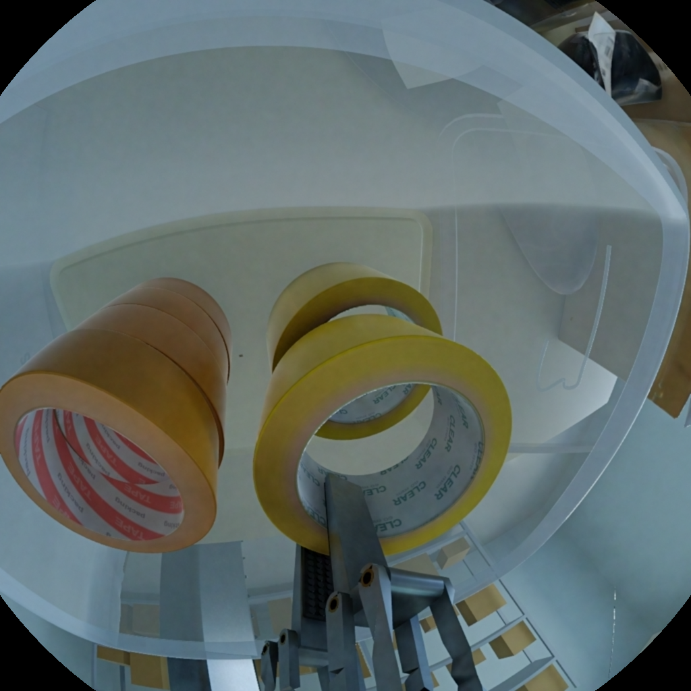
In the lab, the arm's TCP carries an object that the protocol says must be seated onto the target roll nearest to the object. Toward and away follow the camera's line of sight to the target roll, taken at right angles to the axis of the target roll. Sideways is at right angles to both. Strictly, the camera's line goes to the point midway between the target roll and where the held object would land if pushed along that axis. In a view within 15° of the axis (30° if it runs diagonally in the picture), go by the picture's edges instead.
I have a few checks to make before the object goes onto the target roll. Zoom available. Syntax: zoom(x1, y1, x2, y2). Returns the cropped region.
zoom(90, 130, 460, 500)
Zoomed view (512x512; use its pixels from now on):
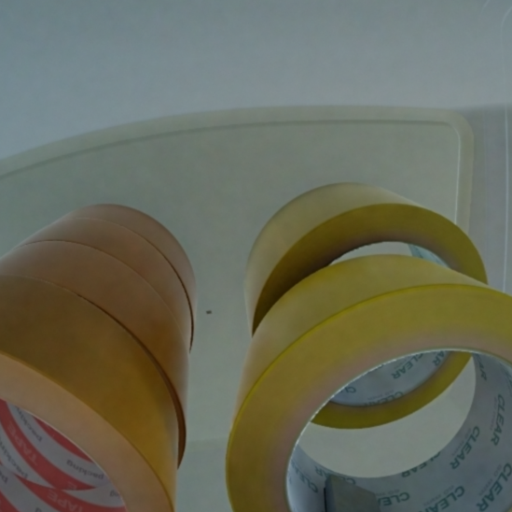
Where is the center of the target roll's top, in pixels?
x=382, y=331
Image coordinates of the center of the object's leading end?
x=381, y=392
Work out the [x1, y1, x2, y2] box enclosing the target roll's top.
[252, 203, 489, 429]
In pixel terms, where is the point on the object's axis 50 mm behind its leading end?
x=416, y=458
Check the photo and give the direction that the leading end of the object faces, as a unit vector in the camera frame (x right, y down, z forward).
[-0.17, -0.23, 0.96]
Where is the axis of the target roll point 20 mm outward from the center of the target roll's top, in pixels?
x=399, y=354
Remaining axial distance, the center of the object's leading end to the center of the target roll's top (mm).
20.4 mm
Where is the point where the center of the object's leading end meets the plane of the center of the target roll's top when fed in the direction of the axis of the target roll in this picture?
x=365, y=366
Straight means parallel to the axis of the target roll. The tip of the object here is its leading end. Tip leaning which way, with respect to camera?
Away from the camera.
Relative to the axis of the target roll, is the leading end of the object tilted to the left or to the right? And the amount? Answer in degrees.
Right, 0.7°
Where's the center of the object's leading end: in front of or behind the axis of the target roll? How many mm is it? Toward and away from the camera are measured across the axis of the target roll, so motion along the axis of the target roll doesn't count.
Behind, 11.9 mm
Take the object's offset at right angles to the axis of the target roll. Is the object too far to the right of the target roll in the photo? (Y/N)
N
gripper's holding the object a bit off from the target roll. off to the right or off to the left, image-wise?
to the left
